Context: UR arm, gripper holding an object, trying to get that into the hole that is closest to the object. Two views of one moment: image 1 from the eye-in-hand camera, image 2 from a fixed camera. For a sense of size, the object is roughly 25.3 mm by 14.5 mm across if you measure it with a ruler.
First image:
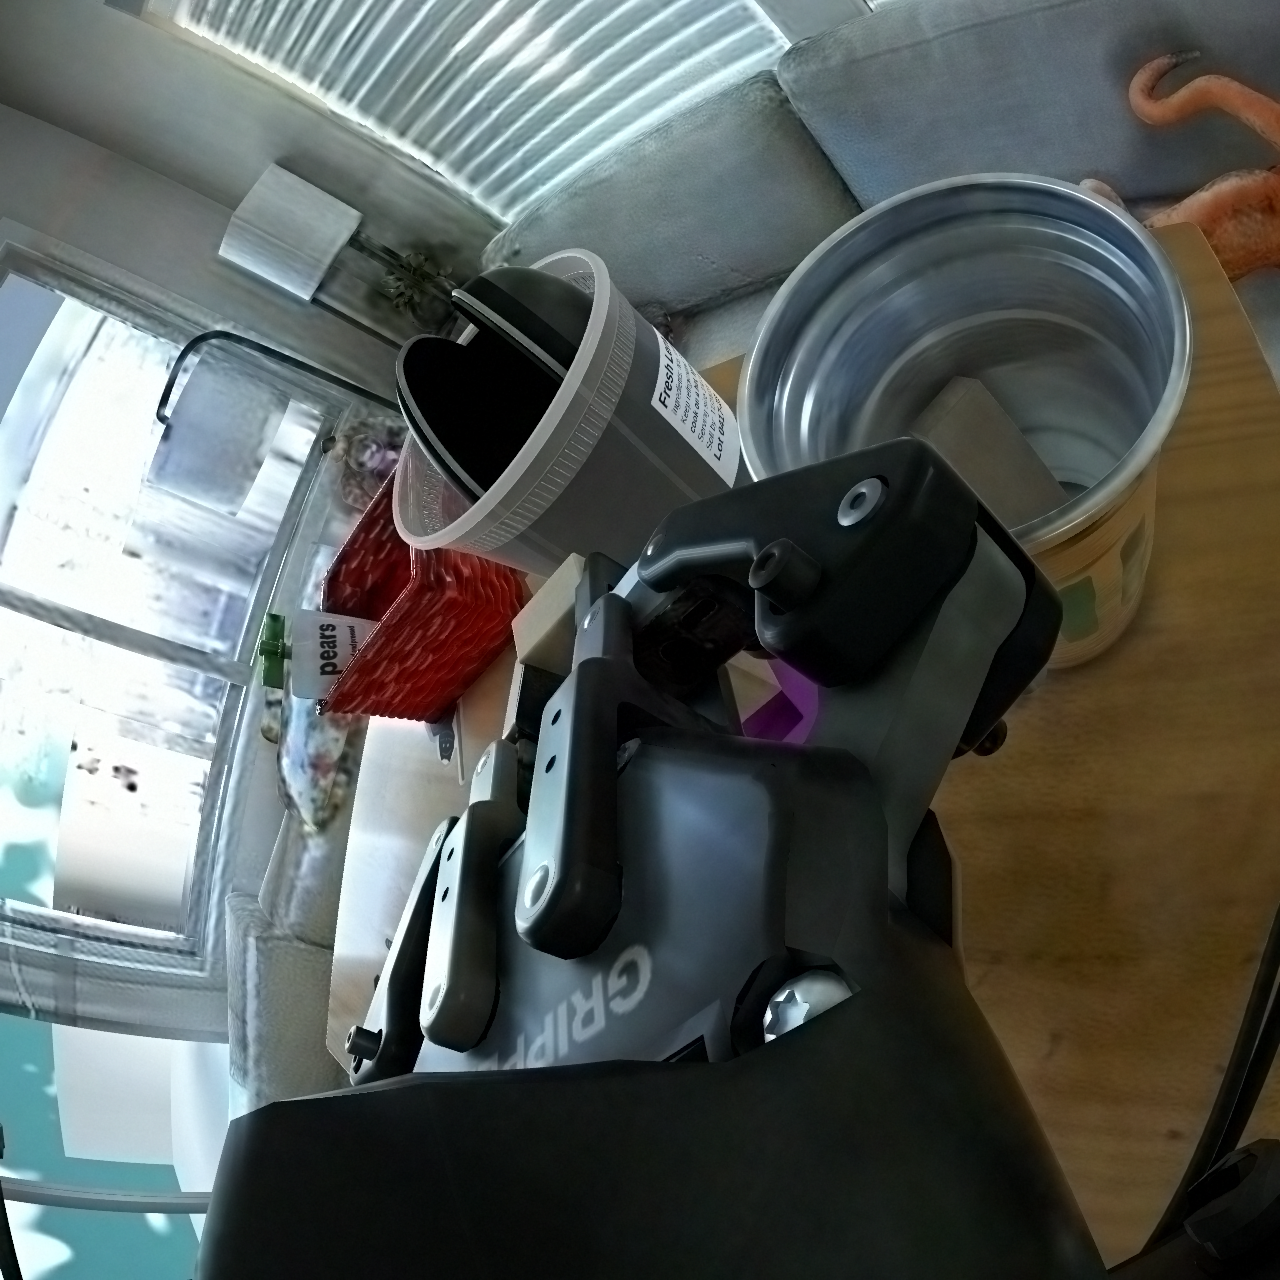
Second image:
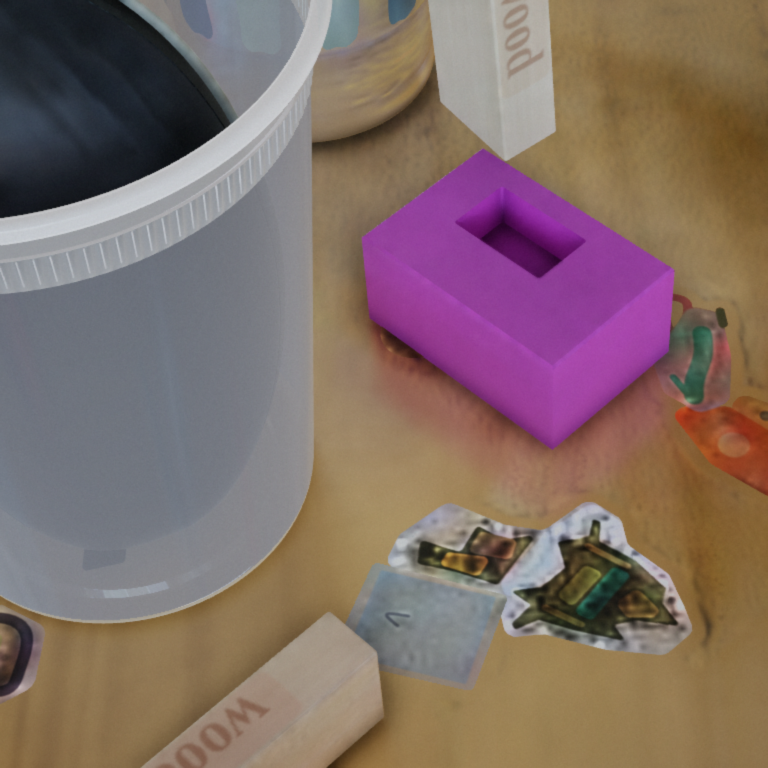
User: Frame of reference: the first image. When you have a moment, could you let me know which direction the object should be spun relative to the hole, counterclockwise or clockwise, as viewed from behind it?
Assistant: Counterclockwise
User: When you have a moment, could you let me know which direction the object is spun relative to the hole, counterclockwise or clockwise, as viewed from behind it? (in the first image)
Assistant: Clockwise
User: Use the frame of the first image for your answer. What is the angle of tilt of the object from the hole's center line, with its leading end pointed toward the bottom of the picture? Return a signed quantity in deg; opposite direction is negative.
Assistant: 1.6
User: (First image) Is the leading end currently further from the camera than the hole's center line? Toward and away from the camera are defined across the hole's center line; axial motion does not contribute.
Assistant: no
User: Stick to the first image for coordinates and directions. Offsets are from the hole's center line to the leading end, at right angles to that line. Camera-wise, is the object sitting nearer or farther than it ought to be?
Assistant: nearer
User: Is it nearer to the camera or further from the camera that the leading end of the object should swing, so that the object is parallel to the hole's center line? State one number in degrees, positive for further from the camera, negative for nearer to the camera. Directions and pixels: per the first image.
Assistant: 4.0
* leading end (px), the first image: (743, 697)
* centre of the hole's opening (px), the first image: (764, 729)
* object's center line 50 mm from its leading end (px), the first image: (625, 644)
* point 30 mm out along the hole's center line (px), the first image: (713, 711)
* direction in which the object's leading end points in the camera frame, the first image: [0.71, 0.33, 0.63]
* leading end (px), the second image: (497, 116)
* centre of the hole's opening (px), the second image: (520, 231)
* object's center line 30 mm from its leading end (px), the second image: (488, 18)
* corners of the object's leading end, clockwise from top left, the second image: (439, 102), (489, 72), (557, 132), (505, 163)
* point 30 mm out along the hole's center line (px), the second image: (518, 136)
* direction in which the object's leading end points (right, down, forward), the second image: [0.11, 0.60, 0.79]
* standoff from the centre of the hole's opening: 27.8 mm
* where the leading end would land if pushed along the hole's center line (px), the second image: (499, 204)
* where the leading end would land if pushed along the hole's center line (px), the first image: (788, 715)
